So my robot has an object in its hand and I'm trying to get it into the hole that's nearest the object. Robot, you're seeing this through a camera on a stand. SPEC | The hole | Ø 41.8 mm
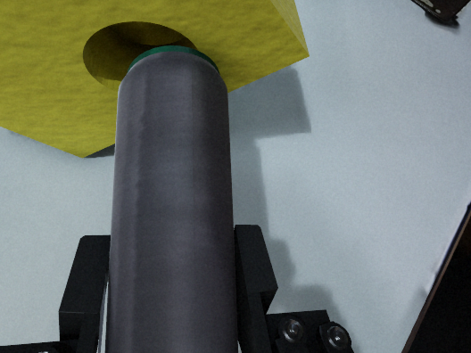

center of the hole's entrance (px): [144, 64]
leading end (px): [174, 80]
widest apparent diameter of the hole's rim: 119 px
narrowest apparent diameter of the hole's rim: 75 px
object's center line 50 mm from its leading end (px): [174, 204]
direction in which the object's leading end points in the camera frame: [-0.15, -0.75, 0.65]
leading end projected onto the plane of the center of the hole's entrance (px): [174, 72]
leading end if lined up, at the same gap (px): [144, 71]

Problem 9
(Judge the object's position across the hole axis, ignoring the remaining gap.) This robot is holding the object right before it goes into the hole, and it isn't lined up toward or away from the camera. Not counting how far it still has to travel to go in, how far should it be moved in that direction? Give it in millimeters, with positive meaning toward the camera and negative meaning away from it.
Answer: +4 mm

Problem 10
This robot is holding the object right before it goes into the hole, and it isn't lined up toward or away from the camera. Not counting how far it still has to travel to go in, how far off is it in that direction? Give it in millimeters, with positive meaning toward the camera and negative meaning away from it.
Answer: -4 mm

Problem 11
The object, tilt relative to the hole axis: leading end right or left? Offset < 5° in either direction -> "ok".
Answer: ok

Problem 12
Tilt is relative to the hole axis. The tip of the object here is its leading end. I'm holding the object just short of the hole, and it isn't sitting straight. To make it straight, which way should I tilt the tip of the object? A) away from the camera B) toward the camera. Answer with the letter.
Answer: B

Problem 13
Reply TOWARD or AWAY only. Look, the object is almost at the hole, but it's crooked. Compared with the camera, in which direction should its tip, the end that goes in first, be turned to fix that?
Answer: TOWARD
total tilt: 6°
